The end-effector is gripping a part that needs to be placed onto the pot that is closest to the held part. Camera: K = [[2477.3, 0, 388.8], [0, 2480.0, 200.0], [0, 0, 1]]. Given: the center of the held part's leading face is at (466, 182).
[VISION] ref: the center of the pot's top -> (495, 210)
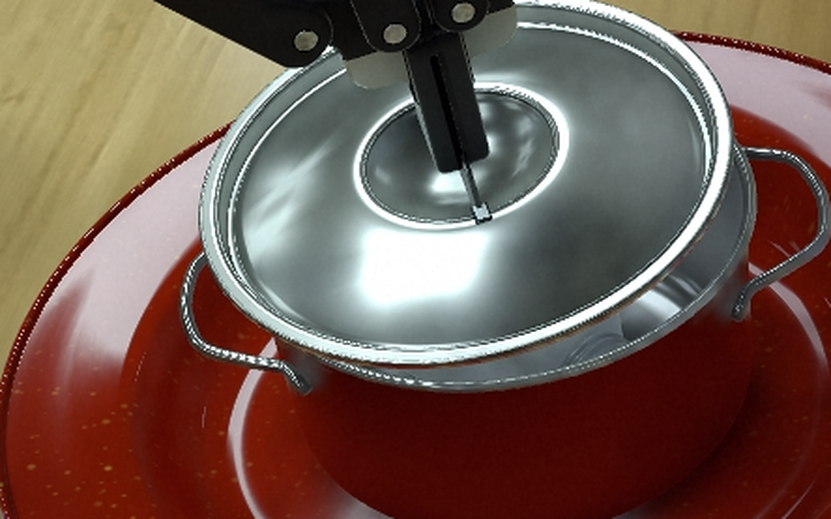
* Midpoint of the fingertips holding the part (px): (455, 140)
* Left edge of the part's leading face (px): (225, 235)
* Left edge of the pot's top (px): (239, 254)
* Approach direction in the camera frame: [0.16, 0.78, 0.61]
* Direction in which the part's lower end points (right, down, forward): [0.21, 0.72, 0.66]
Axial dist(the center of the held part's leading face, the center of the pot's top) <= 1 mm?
No
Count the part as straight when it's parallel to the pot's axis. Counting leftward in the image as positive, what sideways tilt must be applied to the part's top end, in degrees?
-3°
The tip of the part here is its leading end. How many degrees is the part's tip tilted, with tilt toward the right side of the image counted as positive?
3°
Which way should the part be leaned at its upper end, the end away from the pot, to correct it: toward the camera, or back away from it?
Back away from it
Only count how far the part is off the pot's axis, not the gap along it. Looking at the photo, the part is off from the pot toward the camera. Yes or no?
Yes
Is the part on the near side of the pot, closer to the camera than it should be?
Yes
